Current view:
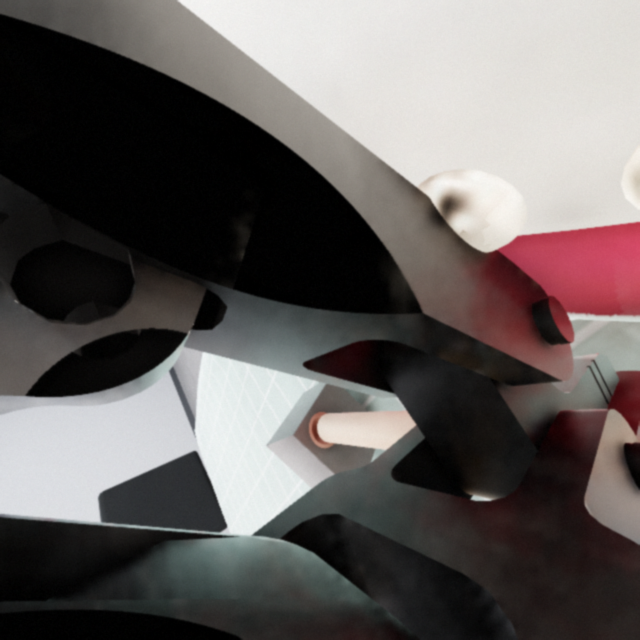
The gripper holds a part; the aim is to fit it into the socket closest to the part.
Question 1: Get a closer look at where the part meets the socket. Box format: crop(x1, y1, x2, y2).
crop(270, 360, 380, 470)
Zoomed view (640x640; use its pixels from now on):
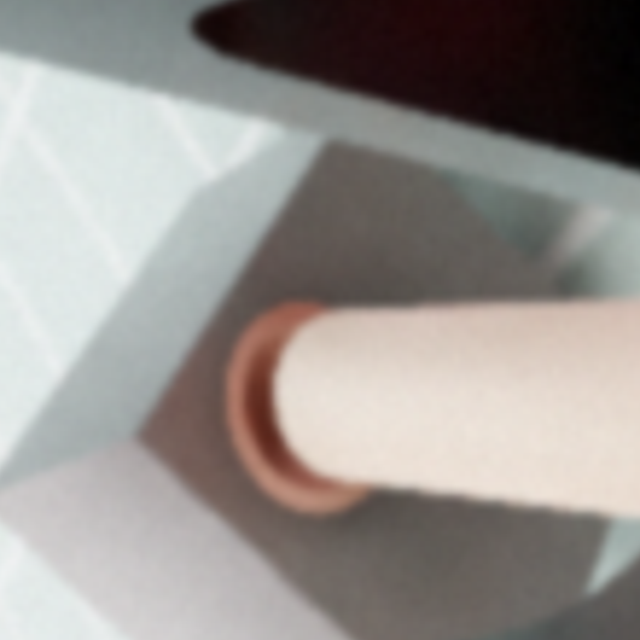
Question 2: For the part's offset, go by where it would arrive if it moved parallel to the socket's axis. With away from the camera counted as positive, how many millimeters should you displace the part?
3 mm
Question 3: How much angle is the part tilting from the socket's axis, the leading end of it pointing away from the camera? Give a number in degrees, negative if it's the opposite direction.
4
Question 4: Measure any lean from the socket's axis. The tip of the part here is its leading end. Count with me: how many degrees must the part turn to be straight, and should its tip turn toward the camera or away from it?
4 degrees, toward the camera.
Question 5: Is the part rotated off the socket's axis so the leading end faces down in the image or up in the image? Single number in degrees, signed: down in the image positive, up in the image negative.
-11
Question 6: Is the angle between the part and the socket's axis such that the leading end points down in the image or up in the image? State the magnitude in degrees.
11° up
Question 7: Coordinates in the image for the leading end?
(327, 392)
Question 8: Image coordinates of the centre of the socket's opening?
(312, 404)
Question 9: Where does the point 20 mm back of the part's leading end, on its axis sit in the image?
(443, 397)
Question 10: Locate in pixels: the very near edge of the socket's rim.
(248, 428)
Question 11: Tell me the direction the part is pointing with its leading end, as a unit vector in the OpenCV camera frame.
[-0.51, 0.31, 0.80]
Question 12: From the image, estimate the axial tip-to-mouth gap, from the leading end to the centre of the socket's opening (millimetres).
7
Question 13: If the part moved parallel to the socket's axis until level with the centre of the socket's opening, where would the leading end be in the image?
(290, 406)
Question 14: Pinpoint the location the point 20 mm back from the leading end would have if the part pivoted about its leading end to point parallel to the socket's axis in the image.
(443, 349)
